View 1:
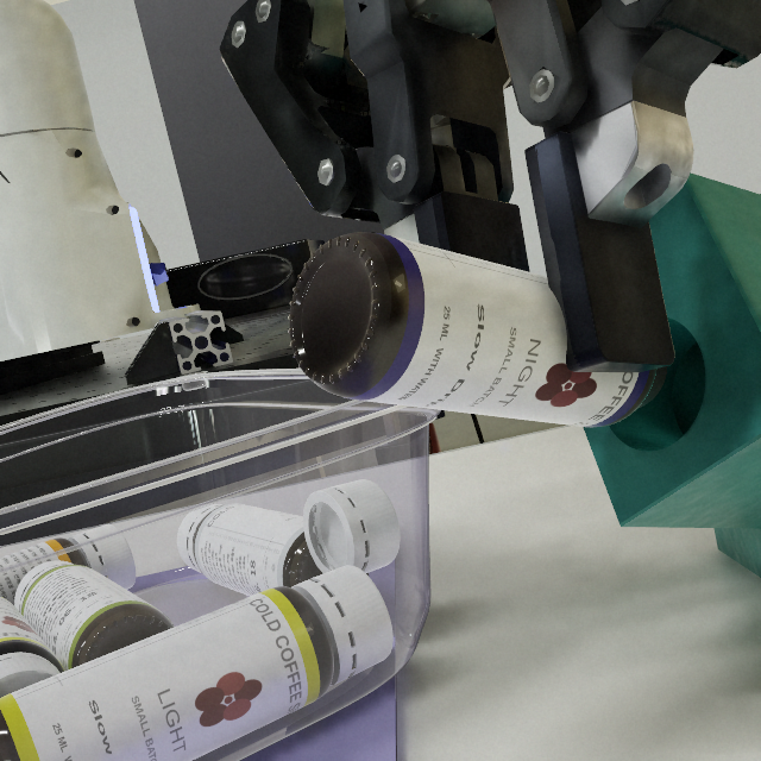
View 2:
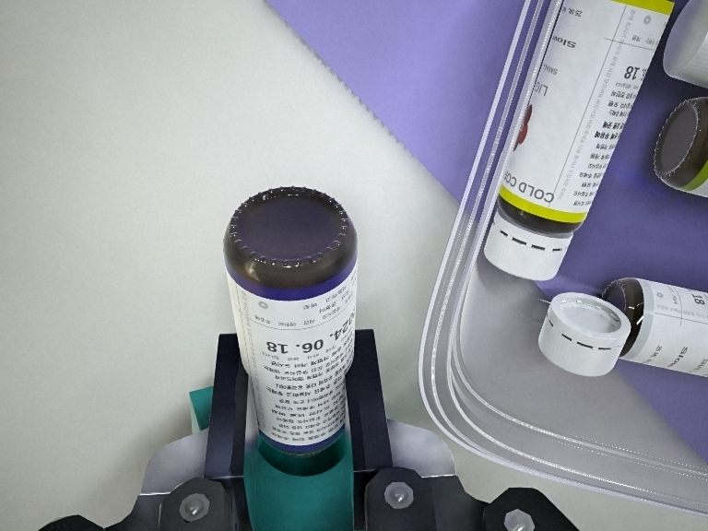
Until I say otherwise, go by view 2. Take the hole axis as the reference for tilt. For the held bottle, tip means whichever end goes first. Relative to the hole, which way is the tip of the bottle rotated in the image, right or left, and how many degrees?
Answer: Right, 7 degrees
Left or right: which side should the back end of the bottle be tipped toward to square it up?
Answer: Right
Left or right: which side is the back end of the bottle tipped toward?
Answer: Left
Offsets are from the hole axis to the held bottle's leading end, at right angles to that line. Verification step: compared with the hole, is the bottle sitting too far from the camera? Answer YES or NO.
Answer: NO
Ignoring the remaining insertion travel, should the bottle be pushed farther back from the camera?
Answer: Yes.
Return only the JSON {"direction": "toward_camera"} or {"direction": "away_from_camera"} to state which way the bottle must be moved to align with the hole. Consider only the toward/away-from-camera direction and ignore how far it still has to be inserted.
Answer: {"direction": "away_from_camera"}
